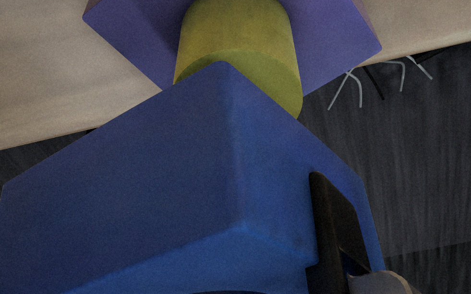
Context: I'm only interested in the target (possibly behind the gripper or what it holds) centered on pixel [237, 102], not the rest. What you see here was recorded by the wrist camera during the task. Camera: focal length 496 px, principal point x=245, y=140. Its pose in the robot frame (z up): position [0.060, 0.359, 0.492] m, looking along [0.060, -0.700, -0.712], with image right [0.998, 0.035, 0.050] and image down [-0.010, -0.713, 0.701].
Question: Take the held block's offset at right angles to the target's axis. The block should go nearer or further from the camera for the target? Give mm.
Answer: Nearer, 17 mm.
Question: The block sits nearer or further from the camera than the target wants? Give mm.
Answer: Further, 17 mm.
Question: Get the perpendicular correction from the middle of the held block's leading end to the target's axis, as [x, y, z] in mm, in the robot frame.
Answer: [12.1, 16.8, 0.0]
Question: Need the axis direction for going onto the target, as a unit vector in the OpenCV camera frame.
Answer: [-0.05, -0.70, 0.71]
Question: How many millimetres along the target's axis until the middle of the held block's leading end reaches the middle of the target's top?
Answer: 16 mm
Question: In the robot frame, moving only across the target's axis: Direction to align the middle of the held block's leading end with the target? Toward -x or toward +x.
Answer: +x
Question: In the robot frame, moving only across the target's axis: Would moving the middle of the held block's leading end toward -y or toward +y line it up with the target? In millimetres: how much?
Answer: 17 mm +y
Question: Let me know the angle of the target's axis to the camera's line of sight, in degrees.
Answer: 40
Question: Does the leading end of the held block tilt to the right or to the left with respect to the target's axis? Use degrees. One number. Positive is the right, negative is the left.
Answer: -4
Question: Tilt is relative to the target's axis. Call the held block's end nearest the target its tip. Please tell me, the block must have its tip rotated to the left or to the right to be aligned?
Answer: To the right.
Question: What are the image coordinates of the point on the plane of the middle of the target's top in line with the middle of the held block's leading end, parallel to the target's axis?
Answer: x=198, y=143
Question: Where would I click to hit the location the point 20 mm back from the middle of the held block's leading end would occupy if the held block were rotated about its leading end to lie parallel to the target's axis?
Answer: x=195, y=240
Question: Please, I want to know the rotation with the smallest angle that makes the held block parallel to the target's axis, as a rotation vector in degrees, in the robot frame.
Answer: [-12, -4, 0]
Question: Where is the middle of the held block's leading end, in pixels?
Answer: x=197, y=182
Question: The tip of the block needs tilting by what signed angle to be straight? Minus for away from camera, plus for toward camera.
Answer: -12°
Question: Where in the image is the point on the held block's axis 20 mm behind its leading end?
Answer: x=201, y=247
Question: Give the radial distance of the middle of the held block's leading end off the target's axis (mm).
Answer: 21
